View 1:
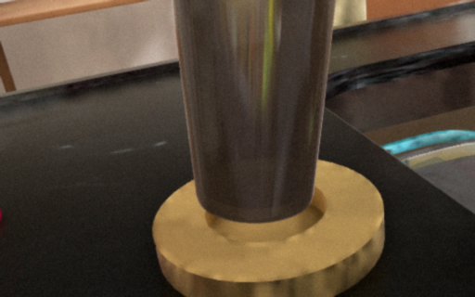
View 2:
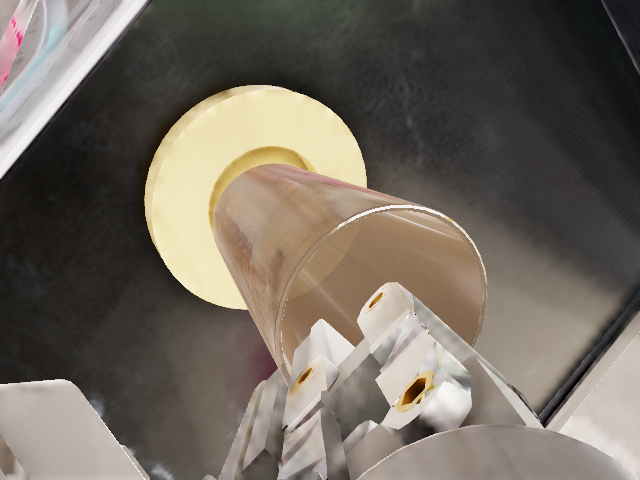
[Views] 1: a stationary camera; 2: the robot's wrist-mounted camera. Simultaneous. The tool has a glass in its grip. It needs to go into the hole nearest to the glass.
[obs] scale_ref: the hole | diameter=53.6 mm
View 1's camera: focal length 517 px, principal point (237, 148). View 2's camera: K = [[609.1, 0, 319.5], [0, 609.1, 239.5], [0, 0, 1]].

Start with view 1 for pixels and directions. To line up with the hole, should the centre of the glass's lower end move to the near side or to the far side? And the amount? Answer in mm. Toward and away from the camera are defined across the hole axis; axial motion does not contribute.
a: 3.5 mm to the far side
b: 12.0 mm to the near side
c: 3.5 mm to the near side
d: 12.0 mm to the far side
c
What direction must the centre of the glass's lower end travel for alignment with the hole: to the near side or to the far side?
Near side
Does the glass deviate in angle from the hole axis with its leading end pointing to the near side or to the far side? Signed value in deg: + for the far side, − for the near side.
-1
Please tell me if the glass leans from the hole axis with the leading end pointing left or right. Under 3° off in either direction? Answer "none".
Left
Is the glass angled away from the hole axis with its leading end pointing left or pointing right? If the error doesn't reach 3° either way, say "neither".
Left
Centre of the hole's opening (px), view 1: (265, 206)
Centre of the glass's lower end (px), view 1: (254, 195)
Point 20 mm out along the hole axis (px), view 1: (259, 166)
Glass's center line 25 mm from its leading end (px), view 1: (254, 143)
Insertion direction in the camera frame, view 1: [0.14, 0.90, 0.40]
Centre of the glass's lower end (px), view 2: (270, 221)
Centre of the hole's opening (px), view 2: (268, 206)
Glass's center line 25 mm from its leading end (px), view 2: (288, 236)
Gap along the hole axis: 4.1 mm
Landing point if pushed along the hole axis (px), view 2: (266, 218)
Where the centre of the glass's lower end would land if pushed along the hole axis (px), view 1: (255, 203)
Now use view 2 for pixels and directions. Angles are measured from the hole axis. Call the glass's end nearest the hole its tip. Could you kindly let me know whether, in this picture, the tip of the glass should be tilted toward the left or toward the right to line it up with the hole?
The tip should be tilted toward the left.
